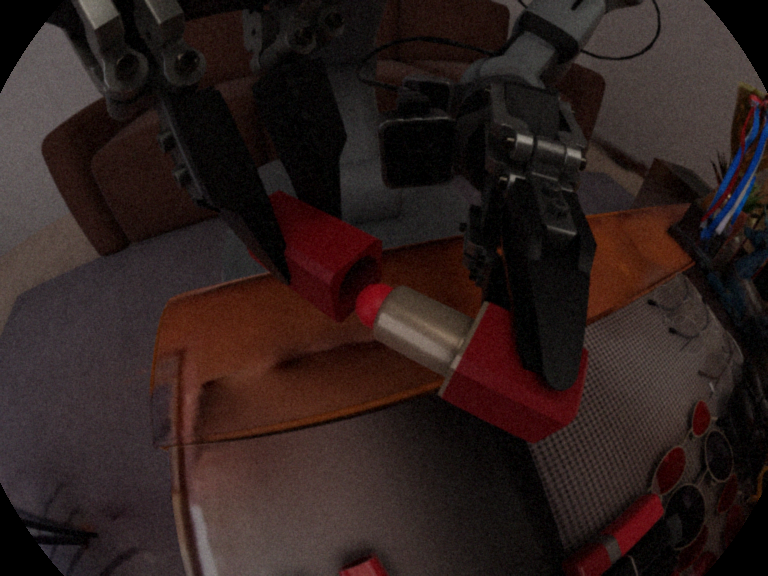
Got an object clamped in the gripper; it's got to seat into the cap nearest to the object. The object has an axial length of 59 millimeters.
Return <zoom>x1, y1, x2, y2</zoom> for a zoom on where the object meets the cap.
<zoom>240, 200, 480, 440</zoom>
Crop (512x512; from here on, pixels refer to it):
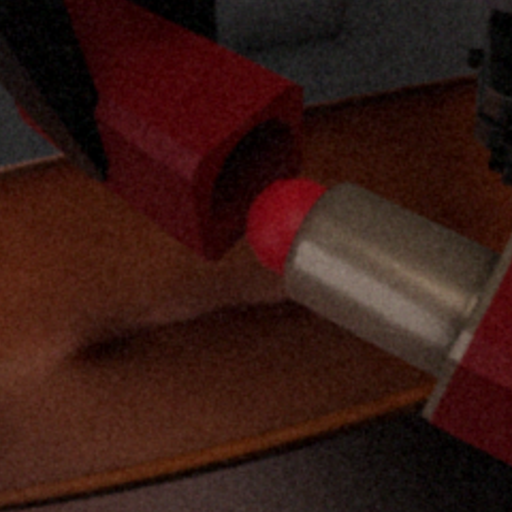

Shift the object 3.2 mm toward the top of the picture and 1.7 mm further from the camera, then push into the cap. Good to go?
No. Swing the object's back end 5° toward the bottom of the picture, pivoting on its leading end. Then make that move, and guide it straight in.
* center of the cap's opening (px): [253, 175]
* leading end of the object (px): [257, 207]
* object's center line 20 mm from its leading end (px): [399, 280]
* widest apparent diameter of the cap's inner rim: 128 px
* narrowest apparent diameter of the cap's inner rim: 59 px
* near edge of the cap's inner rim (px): [226, 156]
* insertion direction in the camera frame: [-0.79, -0.48, 0.39]
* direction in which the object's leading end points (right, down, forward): [-0.84, -0.41, 0.35]
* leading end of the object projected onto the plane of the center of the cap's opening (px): [235, 192]
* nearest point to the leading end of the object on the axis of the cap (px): [275, 189]
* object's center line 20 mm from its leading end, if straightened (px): [391, 292]
